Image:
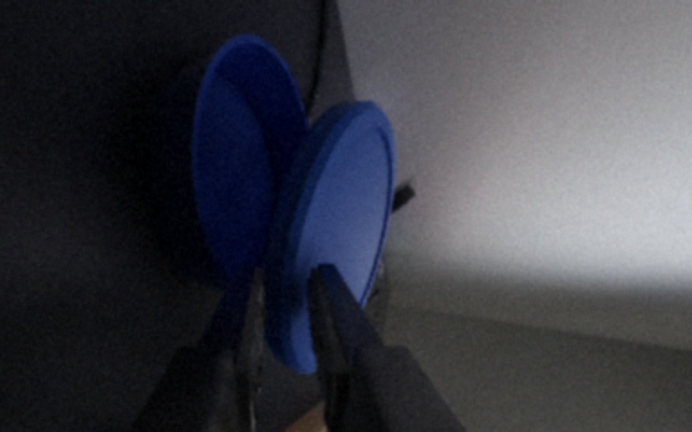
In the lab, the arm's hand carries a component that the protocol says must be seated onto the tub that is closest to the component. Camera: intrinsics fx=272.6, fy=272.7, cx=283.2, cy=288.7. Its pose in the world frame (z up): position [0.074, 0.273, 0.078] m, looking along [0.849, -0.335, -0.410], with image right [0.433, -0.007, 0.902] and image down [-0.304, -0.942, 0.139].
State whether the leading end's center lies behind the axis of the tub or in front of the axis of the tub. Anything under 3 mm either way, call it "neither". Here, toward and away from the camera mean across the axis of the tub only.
behind

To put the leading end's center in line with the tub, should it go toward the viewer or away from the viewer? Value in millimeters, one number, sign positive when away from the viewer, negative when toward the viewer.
-5.2

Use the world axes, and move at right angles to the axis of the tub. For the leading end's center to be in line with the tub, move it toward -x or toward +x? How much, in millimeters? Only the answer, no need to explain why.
3.2 mm -x

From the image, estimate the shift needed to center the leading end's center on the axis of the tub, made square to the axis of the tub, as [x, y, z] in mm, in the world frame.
[-3.2, 22.1, 0.0]

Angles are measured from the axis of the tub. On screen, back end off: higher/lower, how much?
Lower, 7°

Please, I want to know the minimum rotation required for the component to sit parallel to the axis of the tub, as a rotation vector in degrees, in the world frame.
[-6, 8, 0]

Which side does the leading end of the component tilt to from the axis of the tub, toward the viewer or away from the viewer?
away

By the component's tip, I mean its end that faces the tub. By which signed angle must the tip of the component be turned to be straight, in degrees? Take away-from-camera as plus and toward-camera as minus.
-7°

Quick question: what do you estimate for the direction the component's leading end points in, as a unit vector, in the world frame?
[0.13, 0.10, -0.99]

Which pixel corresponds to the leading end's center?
[334, 247]

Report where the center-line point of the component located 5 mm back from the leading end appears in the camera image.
[346, 250]

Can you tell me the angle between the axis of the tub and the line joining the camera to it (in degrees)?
63

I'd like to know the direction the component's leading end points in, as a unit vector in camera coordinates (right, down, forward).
[-0.83, -0.27, 0.48]

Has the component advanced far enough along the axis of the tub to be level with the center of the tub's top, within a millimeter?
no

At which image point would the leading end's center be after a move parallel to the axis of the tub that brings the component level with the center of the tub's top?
[279, 243]
